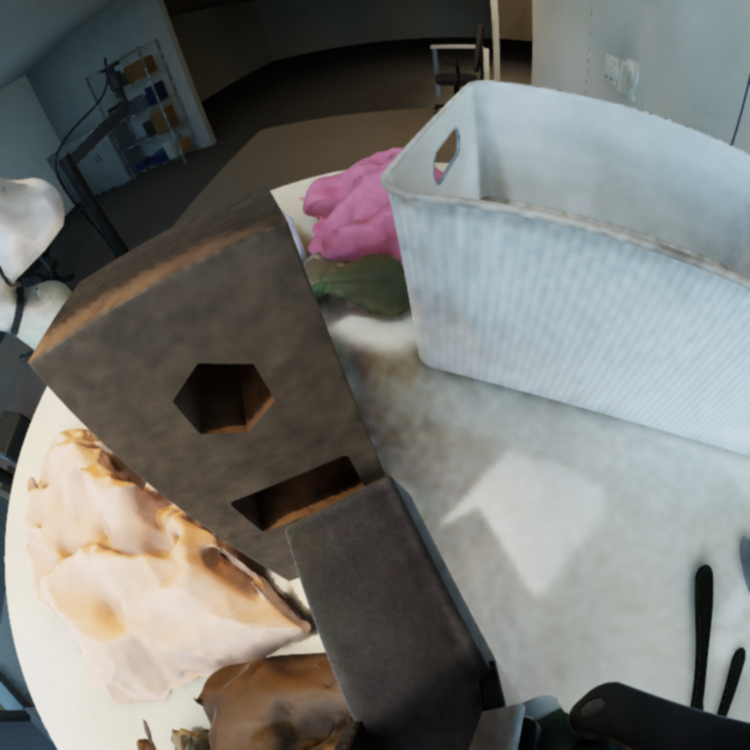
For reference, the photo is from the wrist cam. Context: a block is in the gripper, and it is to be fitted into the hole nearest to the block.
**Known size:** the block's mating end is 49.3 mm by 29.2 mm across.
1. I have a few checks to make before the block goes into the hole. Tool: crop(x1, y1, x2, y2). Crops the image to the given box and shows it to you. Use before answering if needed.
crop(120, 330, 540, 750)
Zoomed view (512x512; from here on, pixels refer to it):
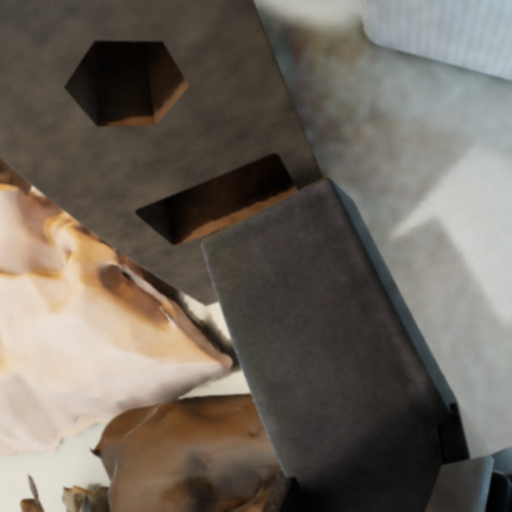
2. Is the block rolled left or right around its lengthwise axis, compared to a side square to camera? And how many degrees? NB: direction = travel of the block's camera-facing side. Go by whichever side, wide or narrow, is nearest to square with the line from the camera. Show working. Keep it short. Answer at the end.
Across its leading end, its midline runs from (220, 247) to (339, 185)
Square to the camera, that would run from (211, 241) to (343, 193)
So it's rolled about 17° left
So: 17° left
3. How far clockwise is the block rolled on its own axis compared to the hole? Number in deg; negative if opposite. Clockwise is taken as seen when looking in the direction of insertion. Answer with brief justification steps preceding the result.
Across its leading end, its midline runs from (220, 247) to (339, 185)
Matched to the hole, that would run from (214, 244) to (342, 189)
So it's rolled about 11° counterclockwise
So: -11
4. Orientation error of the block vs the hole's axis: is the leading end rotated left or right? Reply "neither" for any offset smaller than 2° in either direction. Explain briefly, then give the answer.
Leading end at (277, 218)
50 mm back along its center line: (334, 353)
If it were straight, that would be at (332, 352)
The difference has a component of 2.9 px right
At about 3.36 px/mm, that's 2.9 / 3.36 = 0.9 mm
Its rear end leans asin(0.9 / 50) = 1° that way, so its leading end points left
So: neither
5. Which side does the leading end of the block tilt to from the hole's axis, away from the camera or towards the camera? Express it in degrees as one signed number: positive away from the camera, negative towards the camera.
-6
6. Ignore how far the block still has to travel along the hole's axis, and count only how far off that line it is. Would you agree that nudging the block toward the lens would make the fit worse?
No
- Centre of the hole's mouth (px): (220, 204)
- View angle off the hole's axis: 58°
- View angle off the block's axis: 67°
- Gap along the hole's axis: 7.1 mm
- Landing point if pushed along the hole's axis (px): (271, 202)
